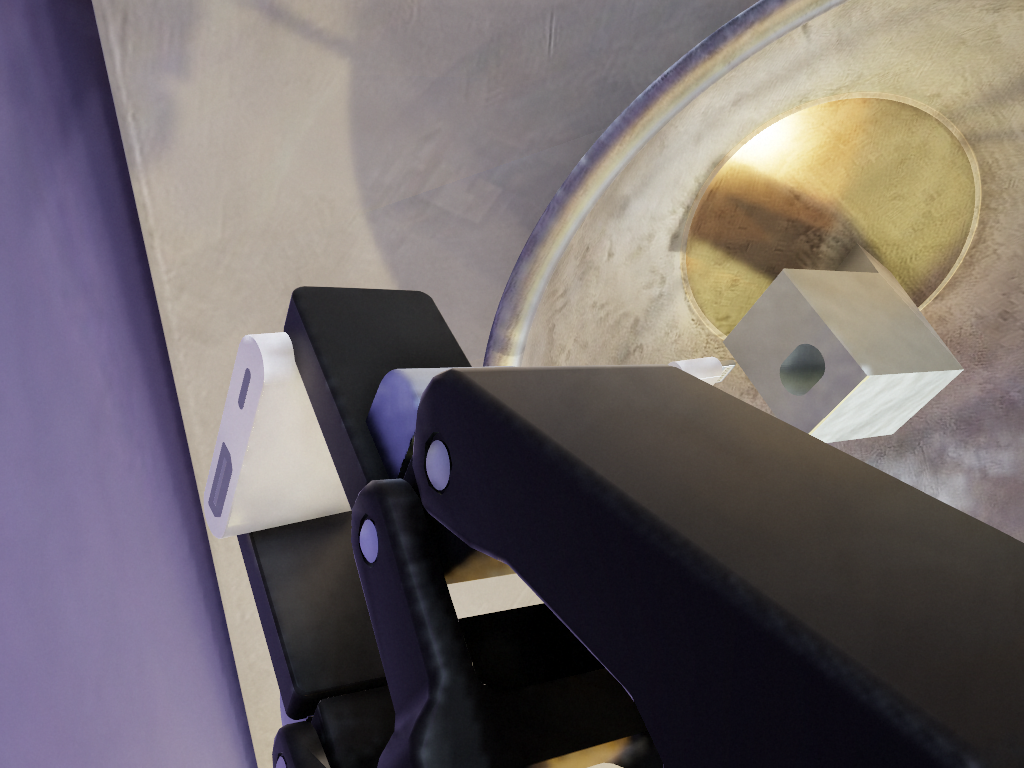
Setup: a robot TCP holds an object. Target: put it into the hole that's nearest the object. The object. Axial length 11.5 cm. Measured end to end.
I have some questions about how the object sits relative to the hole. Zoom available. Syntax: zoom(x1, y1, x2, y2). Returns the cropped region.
zoom(680, 280, 860, 460)
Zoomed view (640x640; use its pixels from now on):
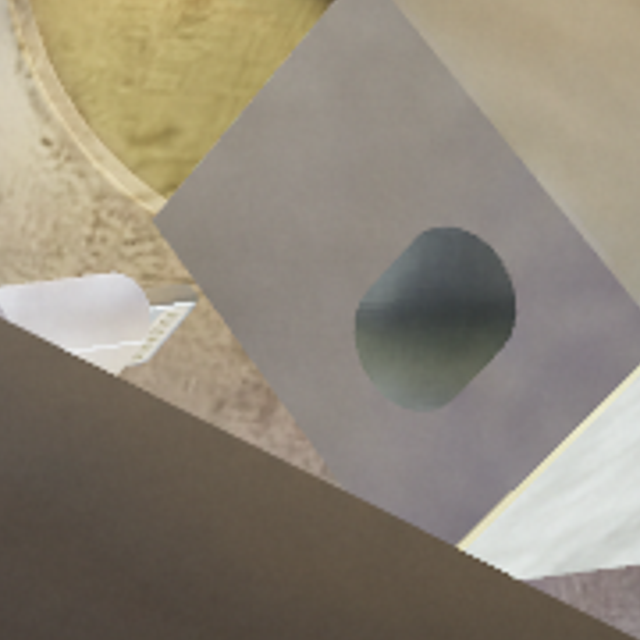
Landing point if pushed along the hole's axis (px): [388, 311]

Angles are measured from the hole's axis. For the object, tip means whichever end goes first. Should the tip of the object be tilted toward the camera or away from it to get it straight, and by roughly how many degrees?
Toward the camera, 3°

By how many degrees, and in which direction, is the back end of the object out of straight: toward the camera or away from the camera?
3°, toward the camera
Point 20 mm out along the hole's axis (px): [232, 330]
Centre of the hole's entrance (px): [433, 319]
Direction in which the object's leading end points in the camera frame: [0.77, -0.10, 0.63]
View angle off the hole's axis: 37 deg

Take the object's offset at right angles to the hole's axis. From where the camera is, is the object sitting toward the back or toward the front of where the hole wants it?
back
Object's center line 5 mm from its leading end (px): [120, 330]
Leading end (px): [170, 323]
